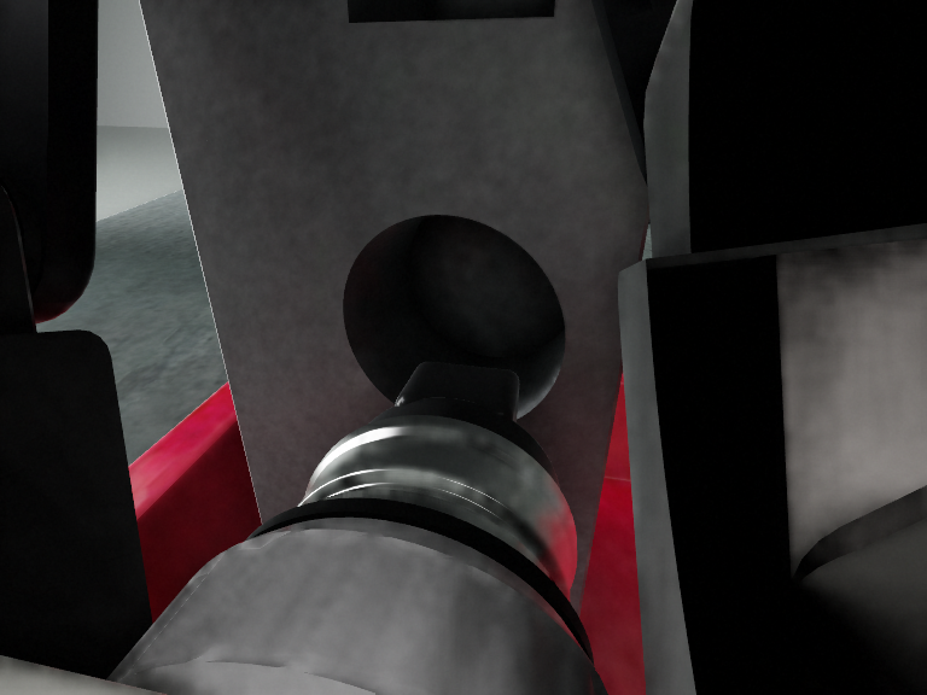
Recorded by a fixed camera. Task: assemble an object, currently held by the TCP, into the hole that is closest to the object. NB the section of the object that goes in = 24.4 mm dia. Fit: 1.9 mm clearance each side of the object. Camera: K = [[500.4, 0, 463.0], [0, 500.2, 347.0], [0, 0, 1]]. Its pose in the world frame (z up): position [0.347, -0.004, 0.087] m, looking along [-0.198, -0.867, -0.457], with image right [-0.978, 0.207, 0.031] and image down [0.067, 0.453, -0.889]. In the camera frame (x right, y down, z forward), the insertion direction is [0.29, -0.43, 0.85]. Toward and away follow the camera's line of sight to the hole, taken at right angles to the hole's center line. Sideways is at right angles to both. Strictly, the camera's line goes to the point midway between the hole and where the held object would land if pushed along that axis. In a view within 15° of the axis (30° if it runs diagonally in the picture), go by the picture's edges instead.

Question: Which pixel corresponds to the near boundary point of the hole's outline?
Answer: (502, 233)
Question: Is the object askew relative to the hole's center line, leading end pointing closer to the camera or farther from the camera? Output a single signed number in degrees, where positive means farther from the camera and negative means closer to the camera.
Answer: 6
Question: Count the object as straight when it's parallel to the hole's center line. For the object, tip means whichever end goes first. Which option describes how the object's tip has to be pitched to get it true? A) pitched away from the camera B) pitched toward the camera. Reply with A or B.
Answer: B
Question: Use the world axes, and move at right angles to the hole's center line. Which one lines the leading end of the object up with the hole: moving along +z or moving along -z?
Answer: +z
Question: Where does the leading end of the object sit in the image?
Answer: (466, 444)
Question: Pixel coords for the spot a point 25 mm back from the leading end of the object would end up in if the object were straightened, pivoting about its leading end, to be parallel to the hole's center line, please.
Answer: (367, 648)
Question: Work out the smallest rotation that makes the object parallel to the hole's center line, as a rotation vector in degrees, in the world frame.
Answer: [-3, 2, -6]
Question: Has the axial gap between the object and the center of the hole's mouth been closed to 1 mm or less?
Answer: no
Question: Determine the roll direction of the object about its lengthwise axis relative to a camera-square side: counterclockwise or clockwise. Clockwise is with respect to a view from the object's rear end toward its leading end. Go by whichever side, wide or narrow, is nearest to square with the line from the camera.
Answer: counterclockwise
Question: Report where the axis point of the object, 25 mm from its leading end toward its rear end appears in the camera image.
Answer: (402, 643)
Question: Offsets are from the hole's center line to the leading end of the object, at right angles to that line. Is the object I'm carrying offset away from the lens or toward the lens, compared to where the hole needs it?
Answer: It's offset away from the lens.
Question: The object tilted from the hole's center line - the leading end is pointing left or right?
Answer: left
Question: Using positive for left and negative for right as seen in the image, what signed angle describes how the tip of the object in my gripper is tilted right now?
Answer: 4°
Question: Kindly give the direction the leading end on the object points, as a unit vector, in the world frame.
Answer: [-0.39, -0.92, -0.06]
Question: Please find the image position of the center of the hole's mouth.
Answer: (447, 332)
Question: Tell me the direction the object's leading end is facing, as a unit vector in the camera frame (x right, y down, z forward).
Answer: [0.19, -0.39, 0.90]
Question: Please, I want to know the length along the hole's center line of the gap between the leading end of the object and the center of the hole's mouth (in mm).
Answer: 7.3 mm
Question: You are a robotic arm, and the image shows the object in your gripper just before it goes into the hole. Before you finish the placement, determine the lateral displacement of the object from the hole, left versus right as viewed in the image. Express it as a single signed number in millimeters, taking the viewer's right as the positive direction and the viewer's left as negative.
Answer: +8.8 mm
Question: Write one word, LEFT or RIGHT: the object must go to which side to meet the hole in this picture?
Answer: LEFT
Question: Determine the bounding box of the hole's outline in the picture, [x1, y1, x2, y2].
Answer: [343, 215, 564, 430]
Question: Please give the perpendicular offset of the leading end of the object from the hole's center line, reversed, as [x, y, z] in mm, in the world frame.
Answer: [4.3, -2.4, 10.2]
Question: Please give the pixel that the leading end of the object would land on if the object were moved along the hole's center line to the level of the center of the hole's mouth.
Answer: (482, 410)
